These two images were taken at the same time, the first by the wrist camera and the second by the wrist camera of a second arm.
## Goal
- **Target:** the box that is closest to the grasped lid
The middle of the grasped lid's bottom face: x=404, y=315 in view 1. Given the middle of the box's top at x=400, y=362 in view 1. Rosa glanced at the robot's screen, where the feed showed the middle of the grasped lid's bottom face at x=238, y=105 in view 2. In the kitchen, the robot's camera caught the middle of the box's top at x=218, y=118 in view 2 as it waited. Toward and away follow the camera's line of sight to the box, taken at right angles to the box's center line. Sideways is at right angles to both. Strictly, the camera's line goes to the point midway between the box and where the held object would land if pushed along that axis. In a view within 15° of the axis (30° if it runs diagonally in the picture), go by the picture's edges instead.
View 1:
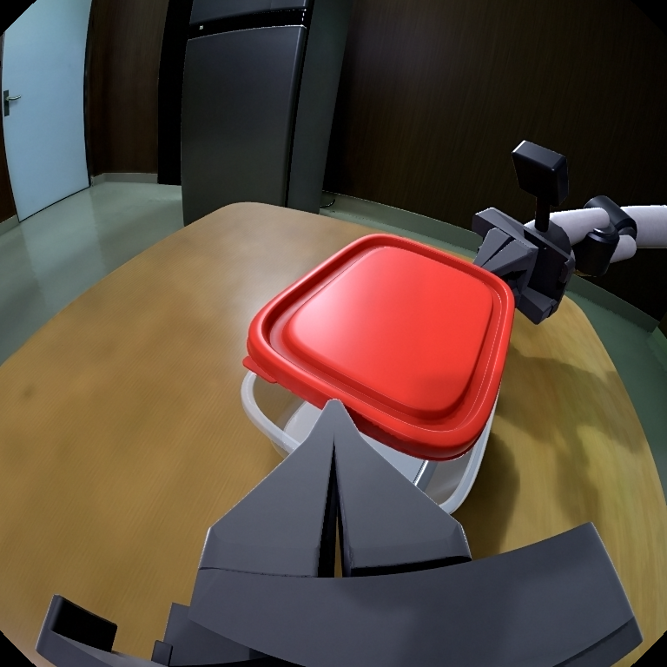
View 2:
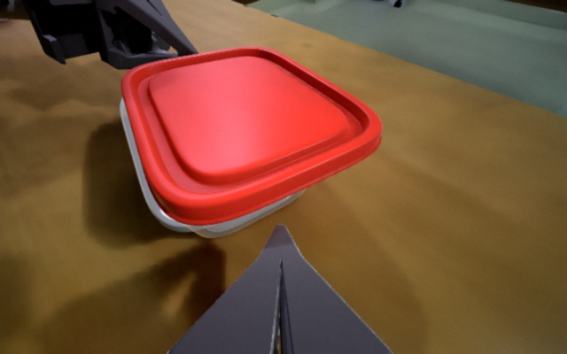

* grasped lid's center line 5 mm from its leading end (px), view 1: x=406, y=307
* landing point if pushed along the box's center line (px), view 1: x=395, y=337
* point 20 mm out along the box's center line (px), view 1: x=412, y=335
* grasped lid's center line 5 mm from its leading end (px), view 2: x=237, y=98
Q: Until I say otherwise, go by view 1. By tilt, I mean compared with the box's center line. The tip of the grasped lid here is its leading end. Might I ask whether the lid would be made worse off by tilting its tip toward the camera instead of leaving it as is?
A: No
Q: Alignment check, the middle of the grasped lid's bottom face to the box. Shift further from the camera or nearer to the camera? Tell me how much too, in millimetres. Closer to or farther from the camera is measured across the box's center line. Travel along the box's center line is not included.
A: nearer, 18.6 mm
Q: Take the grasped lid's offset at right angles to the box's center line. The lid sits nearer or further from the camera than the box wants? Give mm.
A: Further, 18.6 mm.
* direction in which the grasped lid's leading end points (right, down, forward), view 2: [-0.02, 0.69, 0.72]
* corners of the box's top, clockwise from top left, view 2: x=111, y=90, x=246, y=56, x=352, y=153, x=157, y=249
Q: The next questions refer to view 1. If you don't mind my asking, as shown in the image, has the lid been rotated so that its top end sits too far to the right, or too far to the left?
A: Its top end sits 4° too far to the left.
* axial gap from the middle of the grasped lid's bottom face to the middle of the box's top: 17.1 mm
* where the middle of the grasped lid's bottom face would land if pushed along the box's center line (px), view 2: x=241, y=127
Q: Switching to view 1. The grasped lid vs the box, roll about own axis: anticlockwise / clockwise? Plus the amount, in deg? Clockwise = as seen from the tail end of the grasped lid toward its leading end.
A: 0°
